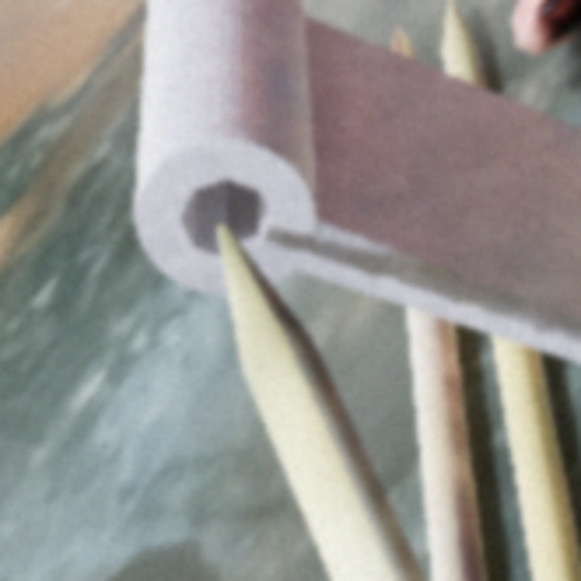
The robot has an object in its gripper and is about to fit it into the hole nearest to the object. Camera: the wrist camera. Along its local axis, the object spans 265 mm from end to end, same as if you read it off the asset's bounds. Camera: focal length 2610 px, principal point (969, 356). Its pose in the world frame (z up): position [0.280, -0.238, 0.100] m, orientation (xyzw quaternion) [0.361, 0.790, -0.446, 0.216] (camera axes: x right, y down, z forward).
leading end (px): (222, 228)
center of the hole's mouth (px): (226, 219)
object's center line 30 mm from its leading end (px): (345, 504)
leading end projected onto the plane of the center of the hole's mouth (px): (222, 220)
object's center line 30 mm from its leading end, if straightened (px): (222, 464)
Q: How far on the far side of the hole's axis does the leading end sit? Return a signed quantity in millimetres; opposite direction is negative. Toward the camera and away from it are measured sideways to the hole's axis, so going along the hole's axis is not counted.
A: +0.1
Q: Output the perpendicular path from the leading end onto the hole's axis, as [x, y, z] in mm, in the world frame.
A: [-0.2, 0.0, -0.2]
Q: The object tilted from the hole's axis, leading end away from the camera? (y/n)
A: no
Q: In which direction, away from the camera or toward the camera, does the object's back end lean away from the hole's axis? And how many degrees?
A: away, 7 degrees
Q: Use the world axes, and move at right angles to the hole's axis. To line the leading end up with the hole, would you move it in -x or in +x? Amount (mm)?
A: -x, 0.2 mm
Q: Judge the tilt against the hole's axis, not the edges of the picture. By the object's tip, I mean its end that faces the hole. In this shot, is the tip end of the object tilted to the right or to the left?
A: It's tilted to the left.
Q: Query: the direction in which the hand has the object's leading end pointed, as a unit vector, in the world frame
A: [-0.14, -0.96, 0.25]
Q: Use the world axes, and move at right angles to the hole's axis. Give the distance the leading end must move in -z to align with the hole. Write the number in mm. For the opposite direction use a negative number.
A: +0.2
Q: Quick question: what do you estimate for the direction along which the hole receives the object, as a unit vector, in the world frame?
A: [-0.20, -0.98, 0.00]
